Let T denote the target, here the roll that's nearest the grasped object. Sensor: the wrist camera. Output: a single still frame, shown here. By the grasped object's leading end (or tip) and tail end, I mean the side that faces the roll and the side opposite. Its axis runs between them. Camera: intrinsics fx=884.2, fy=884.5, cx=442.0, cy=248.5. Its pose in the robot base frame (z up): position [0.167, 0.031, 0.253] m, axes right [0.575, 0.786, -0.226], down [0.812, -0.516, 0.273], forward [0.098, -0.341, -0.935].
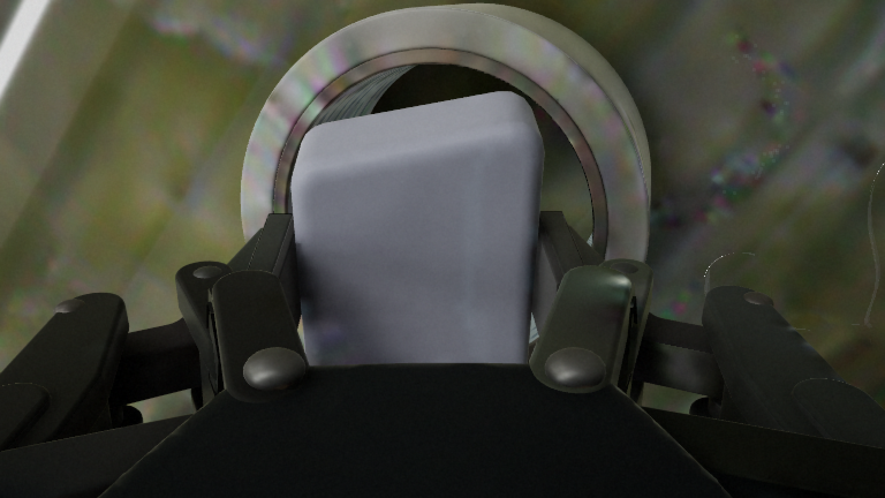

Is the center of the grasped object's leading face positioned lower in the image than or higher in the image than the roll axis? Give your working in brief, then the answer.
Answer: Leading end at (417, 243), roll at (433, 223)
Gap along the axis ≈ 15.3 mm
Pushed straight on, it lands at (433, 226)
Its miss has a component of 2.6 px down in the image
Scale that way ≈ 4.1 px/mm
Offset = 2.6 / 4.1 = 0.6 mm
Answer: Lower

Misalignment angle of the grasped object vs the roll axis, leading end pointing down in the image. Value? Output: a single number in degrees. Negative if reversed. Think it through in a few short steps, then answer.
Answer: Leading end at (417, 243)
20 mm back along its center line: (418, 292)
If it were straight, that would be at (391, 270)
The difference has a component of 21.3 px down in the image
At about 4.75 px/mm, that's 21.3 / 4.75 = 4.5 mm
Its tail end leans asin(4.5 / 20) = 13° that way, so its leading end points up in the image
Answer: -13

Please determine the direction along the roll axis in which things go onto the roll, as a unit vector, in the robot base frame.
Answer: [0.00, 0.00, -1.00]

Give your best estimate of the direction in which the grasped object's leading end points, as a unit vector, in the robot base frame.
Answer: [-0.33, -0.07, -0.94]

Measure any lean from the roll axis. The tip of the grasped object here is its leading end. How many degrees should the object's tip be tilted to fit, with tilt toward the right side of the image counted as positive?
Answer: 15°

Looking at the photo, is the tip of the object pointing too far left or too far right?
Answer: It's pointing too far left.

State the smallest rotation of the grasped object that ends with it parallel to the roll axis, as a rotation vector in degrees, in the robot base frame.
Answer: [4, -19, 0]

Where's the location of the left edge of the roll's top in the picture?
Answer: (238, 212)

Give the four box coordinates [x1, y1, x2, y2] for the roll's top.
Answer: [238, 7, 647, 414]

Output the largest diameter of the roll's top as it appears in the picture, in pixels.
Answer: 420 px

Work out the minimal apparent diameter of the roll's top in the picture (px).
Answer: 396 px

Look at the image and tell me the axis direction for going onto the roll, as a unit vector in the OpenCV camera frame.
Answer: [0.23, -0.27, 0.93]

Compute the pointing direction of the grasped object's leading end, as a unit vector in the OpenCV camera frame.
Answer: [-0.03, -0.49, 0.87]
